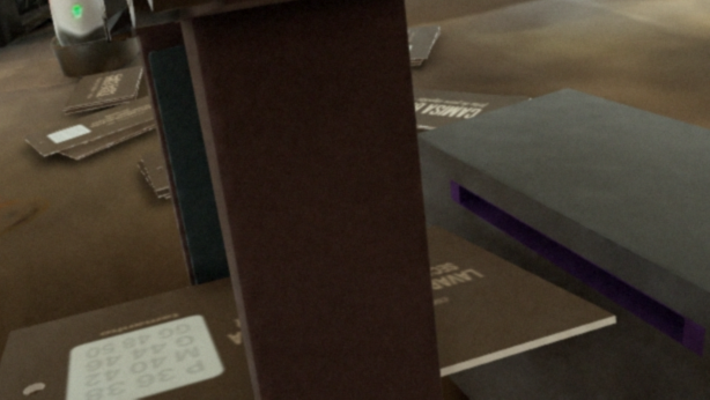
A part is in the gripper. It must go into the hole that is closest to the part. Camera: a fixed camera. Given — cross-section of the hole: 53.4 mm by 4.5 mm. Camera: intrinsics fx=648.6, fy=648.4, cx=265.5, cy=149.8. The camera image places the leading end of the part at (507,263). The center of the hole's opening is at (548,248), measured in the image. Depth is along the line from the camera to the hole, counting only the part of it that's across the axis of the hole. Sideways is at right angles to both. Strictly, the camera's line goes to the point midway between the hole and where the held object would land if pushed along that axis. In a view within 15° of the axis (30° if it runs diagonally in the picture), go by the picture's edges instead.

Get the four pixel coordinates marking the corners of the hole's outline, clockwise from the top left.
(458,185), (684,318), (682,343), (459,203)

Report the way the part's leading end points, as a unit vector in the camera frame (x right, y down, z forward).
[0.96, -0.20, 0.22]

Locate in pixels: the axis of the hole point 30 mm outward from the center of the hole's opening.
(402,303)

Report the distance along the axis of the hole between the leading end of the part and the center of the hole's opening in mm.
8.9 mm

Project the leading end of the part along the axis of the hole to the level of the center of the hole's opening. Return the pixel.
(548,247)

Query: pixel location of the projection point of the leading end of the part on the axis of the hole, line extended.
(507,264)

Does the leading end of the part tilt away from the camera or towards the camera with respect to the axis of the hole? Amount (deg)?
1° towards

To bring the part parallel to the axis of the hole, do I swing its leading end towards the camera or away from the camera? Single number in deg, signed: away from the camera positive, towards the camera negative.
1

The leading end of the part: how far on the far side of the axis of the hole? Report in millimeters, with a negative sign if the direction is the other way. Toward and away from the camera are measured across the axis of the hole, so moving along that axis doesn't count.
-0.1

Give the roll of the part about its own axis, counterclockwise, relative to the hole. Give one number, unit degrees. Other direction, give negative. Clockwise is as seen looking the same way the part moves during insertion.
11

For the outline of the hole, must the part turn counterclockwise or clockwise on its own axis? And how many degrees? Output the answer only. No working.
11° clockwise

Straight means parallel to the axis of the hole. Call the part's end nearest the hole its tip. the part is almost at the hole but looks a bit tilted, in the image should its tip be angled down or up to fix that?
its tip should be angled up.

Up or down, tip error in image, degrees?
Down 5°

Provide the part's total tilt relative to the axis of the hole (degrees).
5
